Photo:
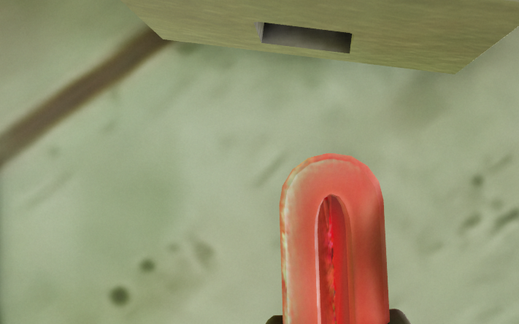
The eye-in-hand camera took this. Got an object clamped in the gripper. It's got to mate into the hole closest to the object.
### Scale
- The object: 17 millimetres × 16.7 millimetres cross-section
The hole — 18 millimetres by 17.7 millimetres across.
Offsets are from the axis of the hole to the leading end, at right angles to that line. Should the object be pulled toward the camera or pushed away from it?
pushed

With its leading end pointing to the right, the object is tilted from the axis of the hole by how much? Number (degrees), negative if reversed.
-9.0

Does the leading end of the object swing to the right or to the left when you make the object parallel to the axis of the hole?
right

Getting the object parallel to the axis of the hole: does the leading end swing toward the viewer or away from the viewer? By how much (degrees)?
0.2° away

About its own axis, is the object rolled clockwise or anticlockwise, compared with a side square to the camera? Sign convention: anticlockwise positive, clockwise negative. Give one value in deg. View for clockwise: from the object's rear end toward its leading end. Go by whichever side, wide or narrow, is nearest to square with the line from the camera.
-0.9

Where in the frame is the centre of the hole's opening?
(305, 38)

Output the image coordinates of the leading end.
(328, 154)

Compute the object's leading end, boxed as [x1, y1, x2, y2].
[299, 151, 359, 157]

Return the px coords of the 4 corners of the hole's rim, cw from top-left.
(252, 21), (355, 33), (349, 53), (261, 42)

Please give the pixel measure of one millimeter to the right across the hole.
5.3

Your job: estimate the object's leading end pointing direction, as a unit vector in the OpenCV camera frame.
[-0.05, -0.99, 0.12]

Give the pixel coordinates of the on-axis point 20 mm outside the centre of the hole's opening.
(292, 143)

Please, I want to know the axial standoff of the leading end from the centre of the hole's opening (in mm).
22

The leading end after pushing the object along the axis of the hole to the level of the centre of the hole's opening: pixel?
(342, 35)
